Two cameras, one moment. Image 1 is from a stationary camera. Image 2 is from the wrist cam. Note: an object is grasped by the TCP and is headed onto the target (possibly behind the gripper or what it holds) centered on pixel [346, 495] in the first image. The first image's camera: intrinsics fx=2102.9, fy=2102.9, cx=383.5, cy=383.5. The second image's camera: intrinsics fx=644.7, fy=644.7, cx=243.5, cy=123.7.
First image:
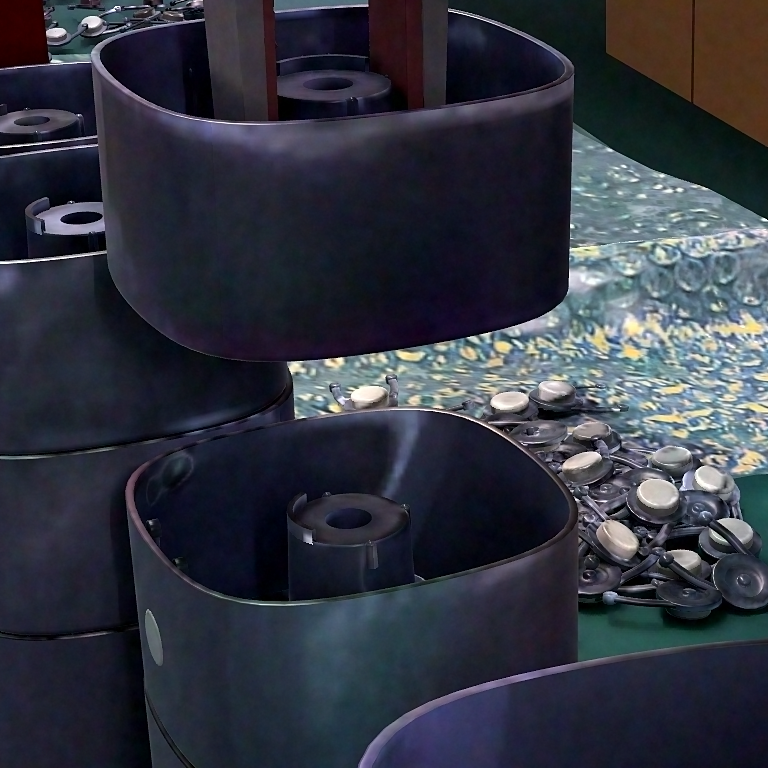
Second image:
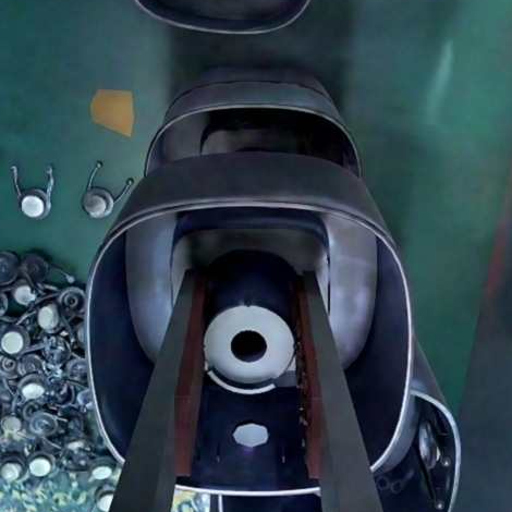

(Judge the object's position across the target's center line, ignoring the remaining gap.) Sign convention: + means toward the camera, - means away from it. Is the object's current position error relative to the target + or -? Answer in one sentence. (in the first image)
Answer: The error is -.
